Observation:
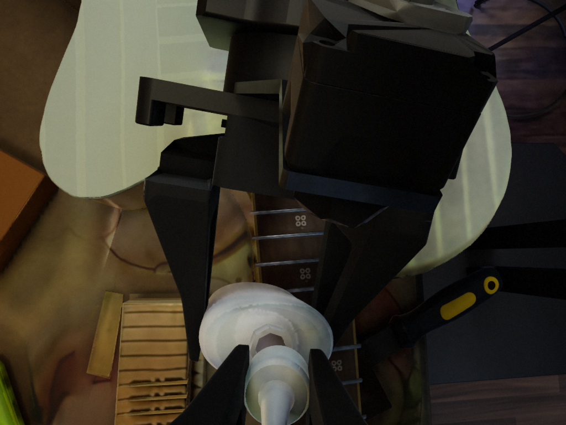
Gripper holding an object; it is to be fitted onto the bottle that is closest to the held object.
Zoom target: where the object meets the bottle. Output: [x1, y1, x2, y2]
[220, 275, 370, 425]
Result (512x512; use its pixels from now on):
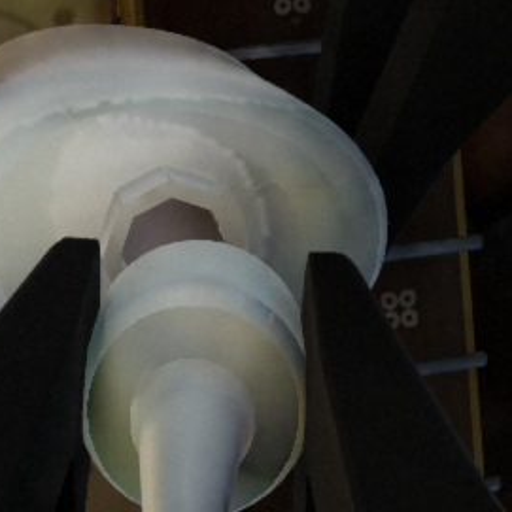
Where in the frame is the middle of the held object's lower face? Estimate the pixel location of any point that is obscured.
x=198, y=348
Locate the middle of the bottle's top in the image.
x=175, y=253
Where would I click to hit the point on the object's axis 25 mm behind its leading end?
x=184, y=508
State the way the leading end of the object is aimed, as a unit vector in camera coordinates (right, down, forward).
[0.02, 0.01, 1.00]
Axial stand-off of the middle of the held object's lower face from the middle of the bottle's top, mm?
Unclear from nearly end-on: about 11 to 25 mm. A look from the side would help.
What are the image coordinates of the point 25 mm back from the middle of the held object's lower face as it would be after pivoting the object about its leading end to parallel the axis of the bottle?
x=248, y=469
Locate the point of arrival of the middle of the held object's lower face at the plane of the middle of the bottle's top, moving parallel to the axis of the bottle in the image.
x=179, y=302
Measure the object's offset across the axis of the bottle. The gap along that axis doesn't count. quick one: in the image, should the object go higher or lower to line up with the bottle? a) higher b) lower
a
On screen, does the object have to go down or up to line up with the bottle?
Up
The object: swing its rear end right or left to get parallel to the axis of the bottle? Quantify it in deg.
Right, 9 degrees
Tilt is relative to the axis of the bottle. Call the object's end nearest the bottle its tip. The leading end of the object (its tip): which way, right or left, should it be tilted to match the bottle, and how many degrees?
Left, 9°
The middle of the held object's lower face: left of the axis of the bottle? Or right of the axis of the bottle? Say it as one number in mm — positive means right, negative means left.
0.4
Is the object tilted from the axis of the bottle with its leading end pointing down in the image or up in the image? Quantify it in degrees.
Up, 5 degrees
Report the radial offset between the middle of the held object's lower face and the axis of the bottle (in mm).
4.1 mm
